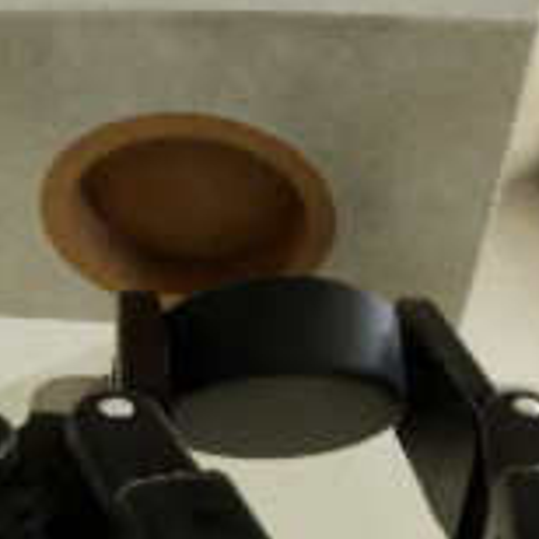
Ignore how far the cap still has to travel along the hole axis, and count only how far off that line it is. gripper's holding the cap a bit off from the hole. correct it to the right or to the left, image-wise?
to the left
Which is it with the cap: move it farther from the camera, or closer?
Move it closer to the camera, 6.4 mm.
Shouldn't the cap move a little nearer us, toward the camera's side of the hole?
Yes
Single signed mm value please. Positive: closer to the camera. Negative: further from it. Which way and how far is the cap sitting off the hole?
-6.4
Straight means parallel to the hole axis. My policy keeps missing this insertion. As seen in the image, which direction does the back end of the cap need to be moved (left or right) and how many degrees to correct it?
Left, 6 degrees
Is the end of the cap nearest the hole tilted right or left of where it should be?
left
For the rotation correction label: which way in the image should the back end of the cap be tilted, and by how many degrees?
Left, 6°
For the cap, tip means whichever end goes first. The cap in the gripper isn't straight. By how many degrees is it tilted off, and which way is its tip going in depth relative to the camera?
10°, tip toward the camera
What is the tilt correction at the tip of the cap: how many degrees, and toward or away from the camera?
10° away from the camera
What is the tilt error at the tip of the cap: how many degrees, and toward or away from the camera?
10° toward the camera
